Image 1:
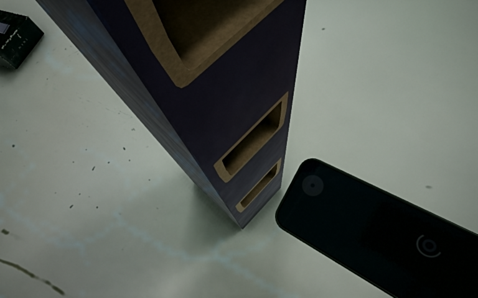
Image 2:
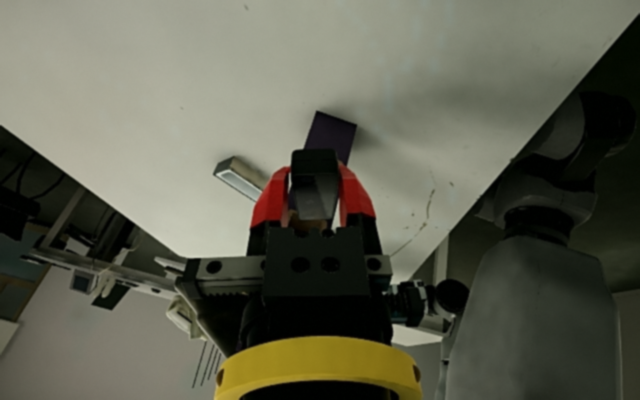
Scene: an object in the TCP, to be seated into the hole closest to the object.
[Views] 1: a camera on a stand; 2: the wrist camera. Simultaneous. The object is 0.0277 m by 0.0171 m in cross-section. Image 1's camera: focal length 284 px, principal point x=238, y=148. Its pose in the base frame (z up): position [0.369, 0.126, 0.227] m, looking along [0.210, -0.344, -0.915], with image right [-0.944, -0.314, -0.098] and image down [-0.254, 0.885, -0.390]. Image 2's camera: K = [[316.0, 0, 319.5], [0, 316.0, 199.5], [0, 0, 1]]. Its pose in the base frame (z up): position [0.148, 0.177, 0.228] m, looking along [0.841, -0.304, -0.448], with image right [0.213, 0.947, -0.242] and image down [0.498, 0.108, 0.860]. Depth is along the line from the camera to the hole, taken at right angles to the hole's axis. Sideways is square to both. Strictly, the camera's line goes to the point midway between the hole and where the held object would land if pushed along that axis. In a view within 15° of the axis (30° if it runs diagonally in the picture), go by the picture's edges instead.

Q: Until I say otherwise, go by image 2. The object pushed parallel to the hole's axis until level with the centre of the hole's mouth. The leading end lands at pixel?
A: x=310, y=219
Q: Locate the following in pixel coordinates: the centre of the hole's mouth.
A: x=304, y=227
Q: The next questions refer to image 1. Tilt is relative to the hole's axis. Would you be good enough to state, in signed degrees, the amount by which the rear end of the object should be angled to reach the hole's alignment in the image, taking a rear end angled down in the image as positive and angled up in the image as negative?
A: +12°
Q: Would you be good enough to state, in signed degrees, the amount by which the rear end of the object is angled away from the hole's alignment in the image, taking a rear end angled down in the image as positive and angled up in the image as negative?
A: -12°
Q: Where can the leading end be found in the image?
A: x=292, y=189
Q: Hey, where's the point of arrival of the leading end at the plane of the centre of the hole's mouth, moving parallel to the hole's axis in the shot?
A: x=250, y=154
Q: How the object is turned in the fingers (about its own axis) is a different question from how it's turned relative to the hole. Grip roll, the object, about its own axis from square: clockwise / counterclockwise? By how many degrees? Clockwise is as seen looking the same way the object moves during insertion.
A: 1° counterclockwise
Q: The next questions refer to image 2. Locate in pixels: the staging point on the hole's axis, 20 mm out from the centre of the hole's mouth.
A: x=309, y=219
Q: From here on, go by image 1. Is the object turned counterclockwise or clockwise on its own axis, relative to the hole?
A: counterclockwise
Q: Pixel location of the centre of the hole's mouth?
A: x=254, y=141
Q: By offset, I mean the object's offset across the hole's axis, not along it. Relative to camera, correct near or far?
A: Near
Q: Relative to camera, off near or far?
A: Far
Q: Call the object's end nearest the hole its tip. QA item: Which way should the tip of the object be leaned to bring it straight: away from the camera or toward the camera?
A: The tip should be leaned 4° toward the camera.
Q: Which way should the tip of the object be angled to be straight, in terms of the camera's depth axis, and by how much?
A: Toward the camera, 4°
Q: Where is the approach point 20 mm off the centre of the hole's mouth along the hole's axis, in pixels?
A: x=295, y=174
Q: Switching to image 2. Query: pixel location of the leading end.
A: x=315, y=210
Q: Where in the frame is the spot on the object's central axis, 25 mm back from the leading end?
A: x=315, y=200
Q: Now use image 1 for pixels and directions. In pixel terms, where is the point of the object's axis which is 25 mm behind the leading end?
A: x=356, y=223
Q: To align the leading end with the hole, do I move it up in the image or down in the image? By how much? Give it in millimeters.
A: 5.0 mm up
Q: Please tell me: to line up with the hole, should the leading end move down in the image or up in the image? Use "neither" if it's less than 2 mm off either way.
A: up
